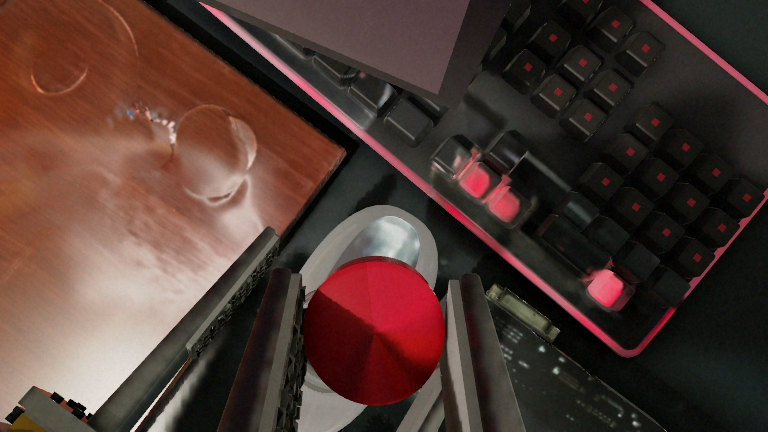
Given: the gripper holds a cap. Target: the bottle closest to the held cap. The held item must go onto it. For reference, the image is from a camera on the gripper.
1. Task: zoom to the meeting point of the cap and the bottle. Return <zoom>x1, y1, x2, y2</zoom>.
<zoom>220, 122, 530, 432</zoom>
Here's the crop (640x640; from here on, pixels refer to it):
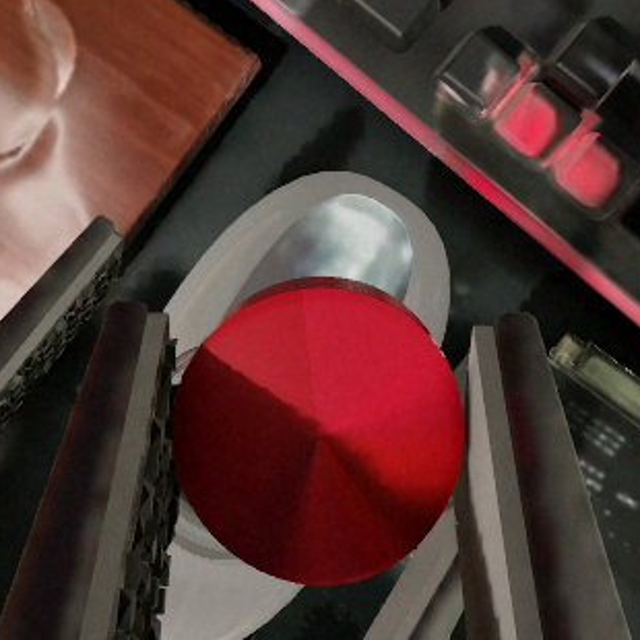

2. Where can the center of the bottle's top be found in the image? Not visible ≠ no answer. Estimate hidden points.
(224, 476)

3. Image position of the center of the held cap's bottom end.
(320, 410)

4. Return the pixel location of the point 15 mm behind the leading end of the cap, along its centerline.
(319, 432)

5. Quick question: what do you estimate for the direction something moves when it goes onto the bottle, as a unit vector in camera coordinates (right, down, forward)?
[0.01, 0.04, 1.00]

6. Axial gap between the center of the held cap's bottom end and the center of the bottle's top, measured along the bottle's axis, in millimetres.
Can't tell exactly from nearly end-on: roughly 0 to 13 mm. A side view would help.

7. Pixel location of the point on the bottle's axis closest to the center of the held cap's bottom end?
(222, 479)

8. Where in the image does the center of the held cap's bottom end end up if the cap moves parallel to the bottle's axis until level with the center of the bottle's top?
(320, 408)

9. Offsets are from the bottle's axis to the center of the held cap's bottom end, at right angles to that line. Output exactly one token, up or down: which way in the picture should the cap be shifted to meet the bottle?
down

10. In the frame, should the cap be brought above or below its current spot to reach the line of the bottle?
Below

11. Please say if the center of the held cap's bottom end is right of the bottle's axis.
yes
